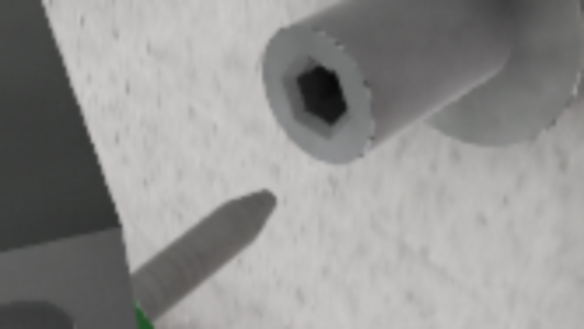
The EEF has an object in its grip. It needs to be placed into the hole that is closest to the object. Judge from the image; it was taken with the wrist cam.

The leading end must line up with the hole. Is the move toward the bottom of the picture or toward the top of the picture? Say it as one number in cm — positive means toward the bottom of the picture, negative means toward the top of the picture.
-0.9

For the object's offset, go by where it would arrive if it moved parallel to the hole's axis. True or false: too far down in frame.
True

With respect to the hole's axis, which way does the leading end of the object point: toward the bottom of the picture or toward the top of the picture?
up

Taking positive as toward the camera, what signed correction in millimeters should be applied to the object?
+7 mm

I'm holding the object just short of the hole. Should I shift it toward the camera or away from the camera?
I should shift it toward the camera.

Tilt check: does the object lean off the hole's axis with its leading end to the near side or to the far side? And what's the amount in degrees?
3 degrees to the far side

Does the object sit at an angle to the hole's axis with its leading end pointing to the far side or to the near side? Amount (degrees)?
3 degrees to the far side

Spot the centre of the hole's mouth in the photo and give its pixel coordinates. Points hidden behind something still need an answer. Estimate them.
(315, 96)

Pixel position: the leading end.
(269, 197)

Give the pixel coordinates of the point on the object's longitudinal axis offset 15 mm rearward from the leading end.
(201, 251)

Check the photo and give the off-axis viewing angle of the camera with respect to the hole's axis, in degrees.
50

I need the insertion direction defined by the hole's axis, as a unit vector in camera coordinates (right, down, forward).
[0.71, -0.40, 0.58]

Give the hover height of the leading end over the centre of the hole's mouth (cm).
1.1

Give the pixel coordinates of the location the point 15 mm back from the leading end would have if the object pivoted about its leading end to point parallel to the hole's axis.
(193, 244)

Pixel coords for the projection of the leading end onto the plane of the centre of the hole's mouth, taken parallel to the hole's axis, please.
(320, 167)
